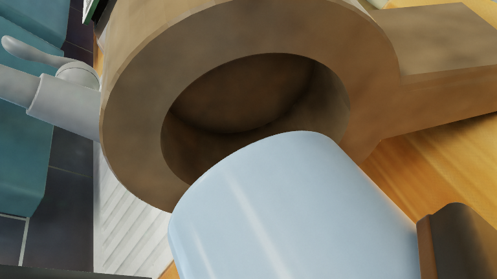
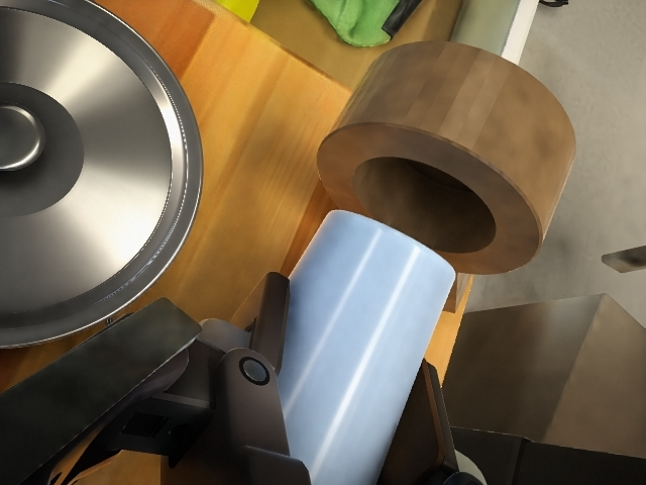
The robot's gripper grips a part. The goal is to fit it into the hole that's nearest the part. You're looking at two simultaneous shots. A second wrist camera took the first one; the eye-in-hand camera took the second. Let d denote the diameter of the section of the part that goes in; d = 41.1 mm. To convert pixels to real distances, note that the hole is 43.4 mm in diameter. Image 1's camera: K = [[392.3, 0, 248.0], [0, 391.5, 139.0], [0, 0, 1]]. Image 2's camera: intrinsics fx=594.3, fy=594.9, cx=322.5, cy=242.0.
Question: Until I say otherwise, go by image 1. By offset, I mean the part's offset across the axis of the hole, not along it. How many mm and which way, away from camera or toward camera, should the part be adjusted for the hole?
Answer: 0.8 mm toward the camera.
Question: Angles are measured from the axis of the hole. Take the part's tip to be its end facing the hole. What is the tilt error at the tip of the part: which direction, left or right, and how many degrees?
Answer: Left, 13.6°
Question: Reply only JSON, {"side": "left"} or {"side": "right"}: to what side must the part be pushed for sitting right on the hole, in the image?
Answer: {"side": "right"}
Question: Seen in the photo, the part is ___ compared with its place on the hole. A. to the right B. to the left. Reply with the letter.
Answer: B
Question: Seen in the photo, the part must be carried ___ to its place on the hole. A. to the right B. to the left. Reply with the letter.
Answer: A
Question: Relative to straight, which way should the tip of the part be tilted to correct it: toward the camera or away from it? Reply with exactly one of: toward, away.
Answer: away
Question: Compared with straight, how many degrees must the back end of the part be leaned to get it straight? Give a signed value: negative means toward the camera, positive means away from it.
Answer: -7.6°
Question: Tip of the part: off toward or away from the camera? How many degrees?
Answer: Toward, 7.6°
